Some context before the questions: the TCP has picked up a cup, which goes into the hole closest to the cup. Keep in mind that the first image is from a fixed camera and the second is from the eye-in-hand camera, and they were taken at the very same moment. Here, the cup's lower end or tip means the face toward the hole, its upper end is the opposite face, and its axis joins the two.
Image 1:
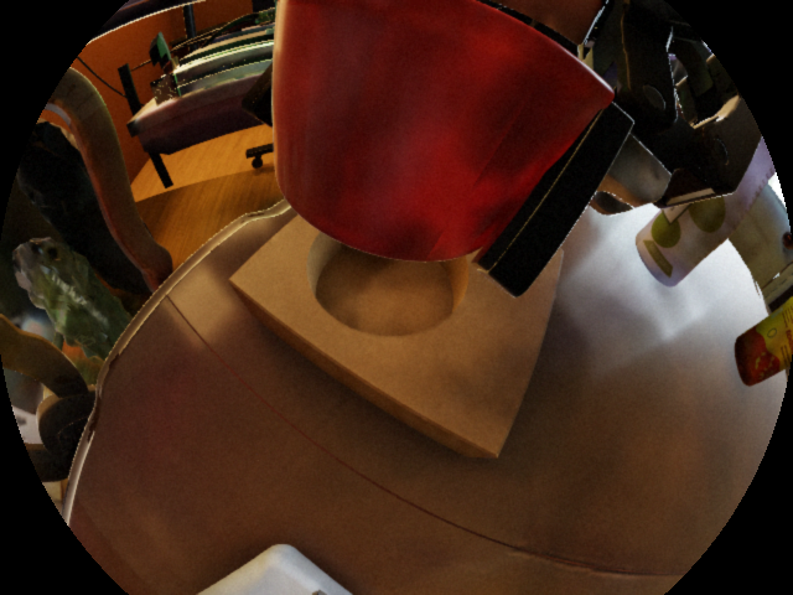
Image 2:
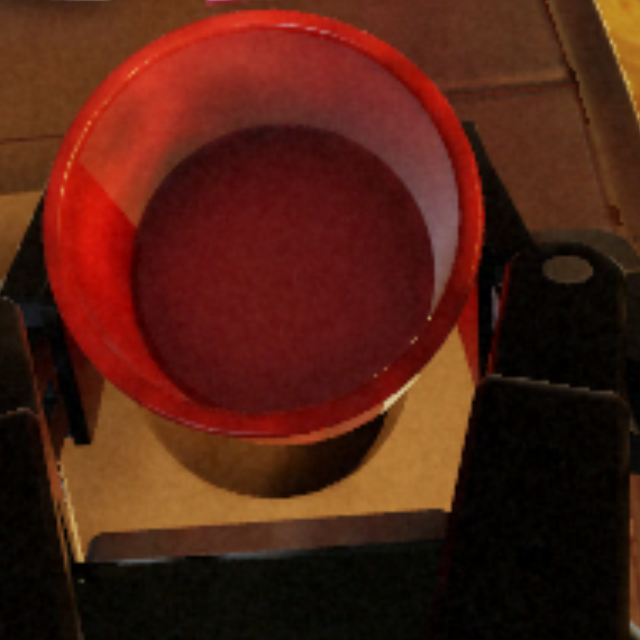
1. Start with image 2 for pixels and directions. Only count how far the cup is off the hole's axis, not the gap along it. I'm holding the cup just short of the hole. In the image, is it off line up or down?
up

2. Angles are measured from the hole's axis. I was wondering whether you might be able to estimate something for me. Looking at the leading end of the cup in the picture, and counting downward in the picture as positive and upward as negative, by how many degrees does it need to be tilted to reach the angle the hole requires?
+4°

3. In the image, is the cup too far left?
Yes

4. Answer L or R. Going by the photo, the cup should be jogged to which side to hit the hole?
R

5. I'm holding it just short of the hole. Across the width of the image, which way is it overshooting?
To the left.

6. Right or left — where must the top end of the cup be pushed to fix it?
It must be pushed to the right.

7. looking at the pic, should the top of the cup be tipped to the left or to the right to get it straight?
right
